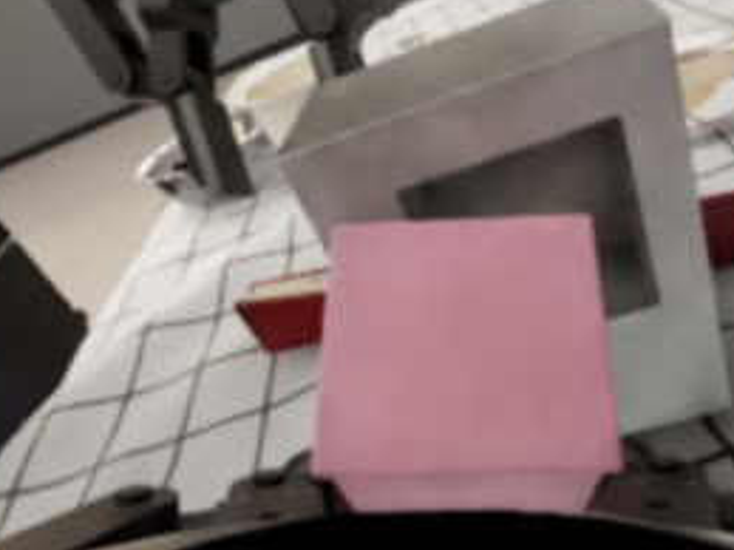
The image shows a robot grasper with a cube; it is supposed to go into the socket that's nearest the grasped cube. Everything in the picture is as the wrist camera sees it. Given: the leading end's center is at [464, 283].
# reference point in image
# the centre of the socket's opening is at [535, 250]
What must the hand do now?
Tilt the cube's rear end 3 deg right and 26 deg closer to the camera, pivoting on its leading end. Twist it 17 deg counterclockwise, as seen from its rear end. Shift the cube 17 mm right and 3 mm farther from the camera. Then guide it straight in.
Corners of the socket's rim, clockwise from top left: [394, 190], [620, 113], [662, 304], [468, 359]
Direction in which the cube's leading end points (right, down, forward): [-0.02, -0.88, 0.47]
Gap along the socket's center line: 15 mm
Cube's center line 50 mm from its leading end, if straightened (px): [468, 444]
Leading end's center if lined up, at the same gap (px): [542, 284]
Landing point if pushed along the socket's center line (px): [463, 250]
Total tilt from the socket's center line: 26 deg
